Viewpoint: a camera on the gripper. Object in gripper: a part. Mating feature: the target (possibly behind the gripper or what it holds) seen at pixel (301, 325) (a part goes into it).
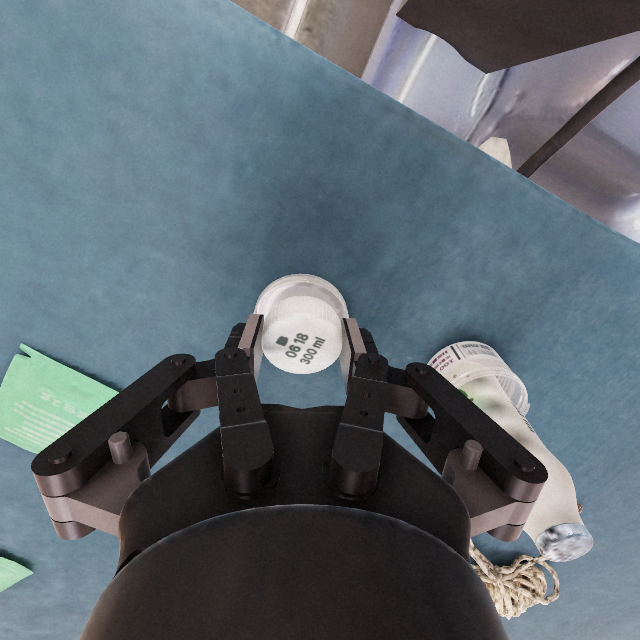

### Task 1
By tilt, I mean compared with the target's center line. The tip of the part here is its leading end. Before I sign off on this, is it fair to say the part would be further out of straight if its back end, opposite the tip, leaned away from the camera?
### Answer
Yes
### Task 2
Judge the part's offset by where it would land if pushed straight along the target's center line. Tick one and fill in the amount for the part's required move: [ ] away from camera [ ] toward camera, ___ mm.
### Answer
Away from camera, 15.4 mm
